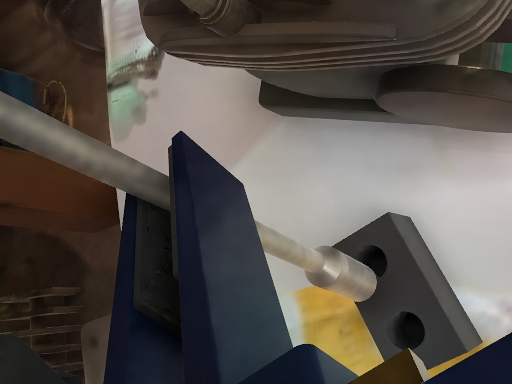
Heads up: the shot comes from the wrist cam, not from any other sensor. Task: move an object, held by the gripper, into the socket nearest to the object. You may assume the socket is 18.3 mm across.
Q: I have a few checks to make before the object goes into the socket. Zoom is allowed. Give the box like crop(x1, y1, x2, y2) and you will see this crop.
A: crop(270, 204, 450, 384)
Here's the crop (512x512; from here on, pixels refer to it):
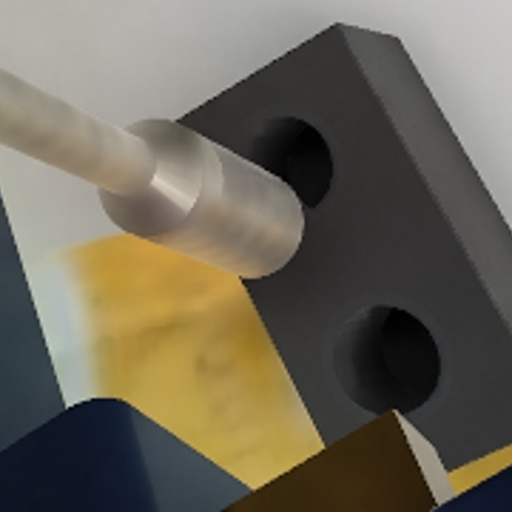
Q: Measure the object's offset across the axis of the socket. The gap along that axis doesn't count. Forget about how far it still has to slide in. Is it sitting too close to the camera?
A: Yes
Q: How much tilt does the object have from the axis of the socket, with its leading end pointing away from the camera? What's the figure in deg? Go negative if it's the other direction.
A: -1.2
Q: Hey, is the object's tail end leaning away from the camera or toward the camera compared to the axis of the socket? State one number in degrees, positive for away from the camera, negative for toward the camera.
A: +1.2
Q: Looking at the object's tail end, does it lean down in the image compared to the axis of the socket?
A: no
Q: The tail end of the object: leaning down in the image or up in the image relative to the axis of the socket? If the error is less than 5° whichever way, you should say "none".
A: up
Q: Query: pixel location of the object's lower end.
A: (253, 224)
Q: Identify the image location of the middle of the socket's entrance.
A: (282, 167)
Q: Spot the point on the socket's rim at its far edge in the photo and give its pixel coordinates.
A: (234, 169)
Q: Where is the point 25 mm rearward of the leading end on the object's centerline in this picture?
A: (183, 193)
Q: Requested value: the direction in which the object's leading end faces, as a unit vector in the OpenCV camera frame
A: [0.56, 0.31, 0.77]
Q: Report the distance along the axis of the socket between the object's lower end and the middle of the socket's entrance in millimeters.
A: 31 mm
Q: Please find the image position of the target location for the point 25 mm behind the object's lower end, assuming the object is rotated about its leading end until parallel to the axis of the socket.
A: (187, 230)
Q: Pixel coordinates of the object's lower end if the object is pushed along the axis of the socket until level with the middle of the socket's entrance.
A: (322, 219)
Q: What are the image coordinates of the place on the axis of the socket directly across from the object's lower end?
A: (211, 167)
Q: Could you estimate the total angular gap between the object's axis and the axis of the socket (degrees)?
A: 12.1°
